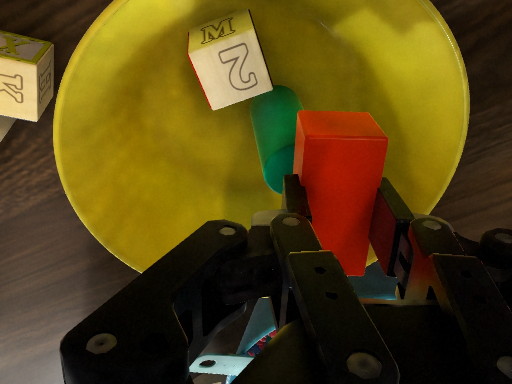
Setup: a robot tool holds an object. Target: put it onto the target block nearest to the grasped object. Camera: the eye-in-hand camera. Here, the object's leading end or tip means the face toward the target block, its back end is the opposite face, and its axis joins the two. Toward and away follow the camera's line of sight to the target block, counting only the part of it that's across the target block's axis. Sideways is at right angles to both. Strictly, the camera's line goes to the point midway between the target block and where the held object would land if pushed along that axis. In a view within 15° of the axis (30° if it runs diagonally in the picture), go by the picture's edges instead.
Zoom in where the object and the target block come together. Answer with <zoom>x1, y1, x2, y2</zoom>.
<zoom>230, 80, 430, 280</zoom>
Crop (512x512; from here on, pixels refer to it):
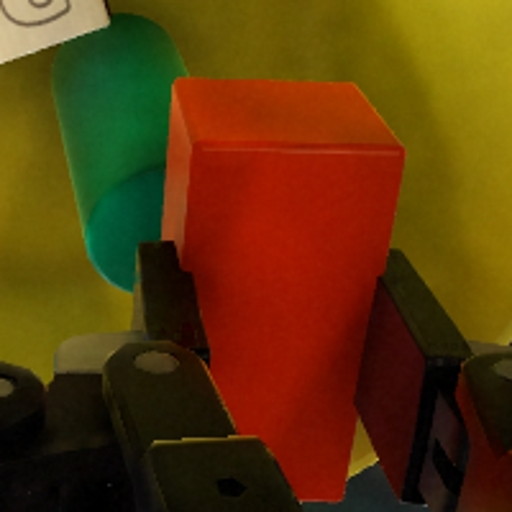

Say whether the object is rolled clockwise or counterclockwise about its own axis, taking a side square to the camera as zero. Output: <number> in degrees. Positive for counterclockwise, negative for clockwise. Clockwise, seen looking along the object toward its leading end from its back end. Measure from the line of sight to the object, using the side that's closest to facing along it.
-22

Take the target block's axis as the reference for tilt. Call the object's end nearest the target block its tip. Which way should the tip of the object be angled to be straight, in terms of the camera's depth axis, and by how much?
Toward the camera, 12°

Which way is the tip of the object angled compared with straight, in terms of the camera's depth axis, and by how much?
Away from the camera, 12°
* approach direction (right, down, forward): [-0.11, -0.61, 0.79]
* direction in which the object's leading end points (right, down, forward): [0.00, -0.47, 0.89]

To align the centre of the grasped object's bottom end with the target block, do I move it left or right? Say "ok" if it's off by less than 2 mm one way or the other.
left
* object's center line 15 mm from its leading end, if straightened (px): (267, 305)
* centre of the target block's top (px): (167, 234)
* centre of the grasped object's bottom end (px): (244, 250)
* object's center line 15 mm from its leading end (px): (258, 292)
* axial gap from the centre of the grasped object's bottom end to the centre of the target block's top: 8.2 mm
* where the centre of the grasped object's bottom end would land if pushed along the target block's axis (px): (233, 222)
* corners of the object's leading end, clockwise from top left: (172, 75), (356, 80), (306, 400), (148, 396)
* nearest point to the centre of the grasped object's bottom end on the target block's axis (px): (175, 262)
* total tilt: 12°
